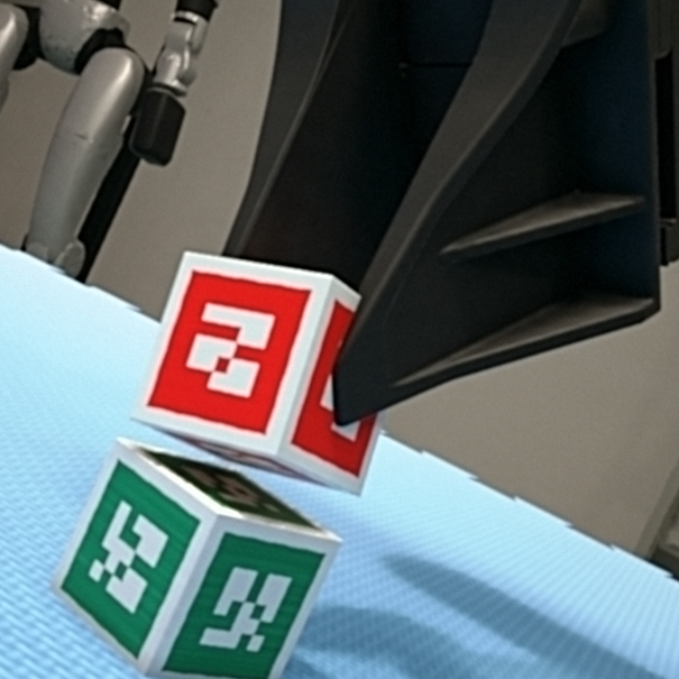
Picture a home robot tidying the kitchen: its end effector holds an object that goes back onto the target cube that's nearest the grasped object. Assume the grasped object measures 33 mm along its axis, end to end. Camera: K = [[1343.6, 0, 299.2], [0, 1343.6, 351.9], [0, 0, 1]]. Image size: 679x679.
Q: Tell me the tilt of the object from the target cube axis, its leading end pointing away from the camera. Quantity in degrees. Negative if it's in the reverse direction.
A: -14

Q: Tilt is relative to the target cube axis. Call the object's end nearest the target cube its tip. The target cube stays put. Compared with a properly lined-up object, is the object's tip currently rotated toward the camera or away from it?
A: The tip is rotated 14° toward the camera.

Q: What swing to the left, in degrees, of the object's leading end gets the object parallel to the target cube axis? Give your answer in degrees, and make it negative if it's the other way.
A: 7

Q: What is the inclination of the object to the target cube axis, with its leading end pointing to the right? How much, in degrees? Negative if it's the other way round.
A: 7

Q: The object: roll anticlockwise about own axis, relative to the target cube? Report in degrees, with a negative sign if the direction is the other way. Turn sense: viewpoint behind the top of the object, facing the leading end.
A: 11

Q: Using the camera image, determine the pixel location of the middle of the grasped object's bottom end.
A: [246, 459]

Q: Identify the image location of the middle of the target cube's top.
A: [230, 488]

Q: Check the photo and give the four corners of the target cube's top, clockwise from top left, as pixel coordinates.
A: [115, 436], [239, 469], [345, 541], [219, 512]

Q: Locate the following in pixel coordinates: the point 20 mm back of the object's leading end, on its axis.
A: [279, 357]

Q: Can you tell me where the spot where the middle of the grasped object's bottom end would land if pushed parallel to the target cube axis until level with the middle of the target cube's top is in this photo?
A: [232, 489]

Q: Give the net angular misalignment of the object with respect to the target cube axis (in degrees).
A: 15
